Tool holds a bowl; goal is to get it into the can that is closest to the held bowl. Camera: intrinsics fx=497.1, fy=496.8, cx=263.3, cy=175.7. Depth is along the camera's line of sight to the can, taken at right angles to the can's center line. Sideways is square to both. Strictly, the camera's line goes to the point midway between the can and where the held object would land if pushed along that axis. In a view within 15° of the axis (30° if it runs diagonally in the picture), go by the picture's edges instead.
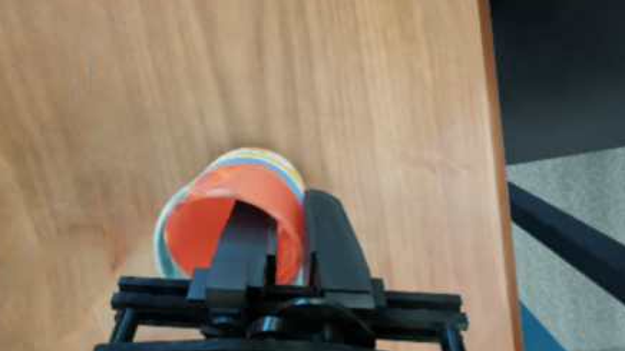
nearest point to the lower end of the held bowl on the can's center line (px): [226, 259]
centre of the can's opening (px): [229, 252]
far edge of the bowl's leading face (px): [242, 216]
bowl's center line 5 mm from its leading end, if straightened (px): [252, 194]

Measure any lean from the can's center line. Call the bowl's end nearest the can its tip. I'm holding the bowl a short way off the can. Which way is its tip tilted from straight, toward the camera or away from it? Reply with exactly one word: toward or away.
toward

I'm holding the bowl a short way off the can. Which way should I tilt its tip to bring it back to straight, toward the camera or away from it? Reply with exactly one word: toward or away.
away
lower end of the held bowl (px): [254, 191]

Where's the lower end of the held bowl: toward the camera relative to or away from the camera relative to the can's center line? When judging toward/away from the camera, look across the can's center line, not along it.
toward

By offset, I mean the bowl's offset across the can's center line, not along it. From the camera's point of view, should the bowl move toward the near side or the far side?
Toward the far side.
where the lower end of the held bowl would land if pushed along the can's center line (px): [256, 186]
